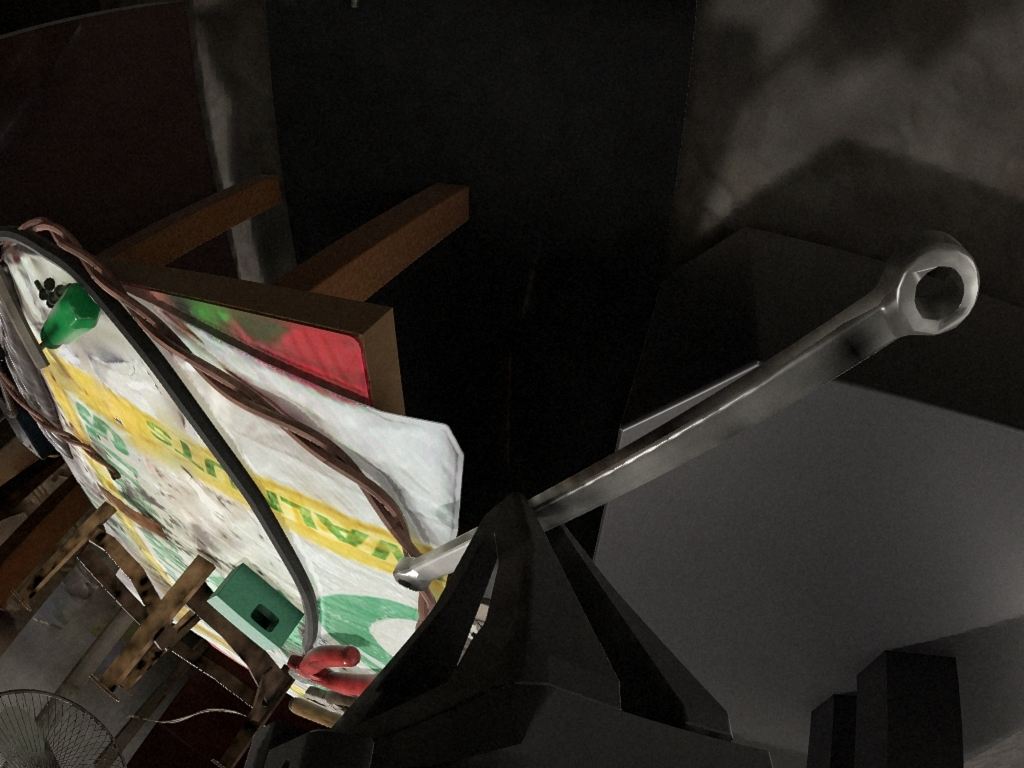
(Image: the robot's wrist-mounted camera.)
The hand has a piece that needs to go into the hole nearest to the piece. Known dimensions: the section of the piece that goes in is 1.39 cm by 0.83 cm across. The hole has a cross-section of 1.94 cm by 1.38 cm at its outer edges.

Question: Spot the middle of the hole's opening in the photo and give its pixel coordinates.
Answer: [264, 618]
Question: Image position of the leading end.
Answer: [404, 578]
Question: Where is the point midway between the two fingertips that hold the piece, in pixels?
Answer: [521, 516]
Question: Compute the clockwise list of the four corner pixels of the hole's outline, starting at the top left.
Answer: [259, 601], [280, 619], [270, 634], [248, 616]
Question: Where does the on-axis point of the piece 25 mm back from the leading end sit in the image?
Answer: [437, 563]
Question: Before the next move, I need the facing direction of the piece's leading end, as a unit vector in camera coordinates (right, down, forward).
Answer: [-0.61, 0.49, 0.62]
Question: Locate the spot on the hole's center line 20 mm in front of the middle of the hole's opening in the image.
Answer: [272, 616]
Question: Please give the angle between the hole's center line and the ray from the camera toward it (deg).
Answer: 16
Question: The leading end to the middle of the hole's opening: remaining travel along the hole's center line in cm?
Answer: Hard to tell at this size: probably 18.50 to 22.50 cm. A closer look would settle it.
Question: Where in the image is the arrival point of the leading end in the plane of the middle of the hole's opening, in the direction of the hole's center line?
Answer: [264, 618]
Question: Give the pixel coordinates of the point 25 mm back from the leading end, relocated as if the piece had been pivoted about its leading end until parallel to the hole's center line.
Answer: [440, 566]
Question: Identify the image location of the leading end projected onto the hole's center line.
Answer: [405, 577]
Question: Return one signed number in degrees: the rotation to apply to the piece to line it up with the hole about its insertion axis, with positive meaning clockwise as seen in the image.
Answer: 6
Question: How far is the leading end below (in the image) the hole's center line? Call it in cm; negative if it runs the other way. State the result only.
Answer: 0.01
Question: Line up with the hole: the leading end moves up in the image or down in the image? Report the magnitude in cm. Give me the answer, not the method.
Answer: 0.01 cm up
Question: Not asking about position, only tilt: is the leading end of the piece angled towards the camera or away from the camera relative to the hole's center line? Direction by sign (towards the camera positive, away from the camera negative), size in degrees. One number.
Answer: -1
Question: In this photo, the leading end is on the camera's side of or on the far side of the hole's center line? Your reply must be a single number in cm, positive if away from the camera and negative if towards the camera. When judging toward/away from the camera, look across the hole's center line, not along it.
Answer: -0.05
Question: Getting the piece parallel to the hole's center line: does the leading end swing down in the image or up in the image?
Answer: up
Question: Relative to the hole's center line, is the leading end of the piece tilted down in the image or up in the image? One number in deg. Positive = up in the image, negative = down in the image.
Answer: -3
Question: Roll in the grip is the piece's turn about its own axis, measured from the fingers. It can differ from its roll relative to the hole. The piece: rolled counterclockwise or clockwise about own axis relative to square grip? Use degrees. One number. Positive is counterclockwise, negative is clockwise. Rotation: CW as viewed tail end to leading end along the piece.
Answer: -5
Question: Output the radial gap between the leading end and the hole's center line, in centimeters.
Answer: 0.05
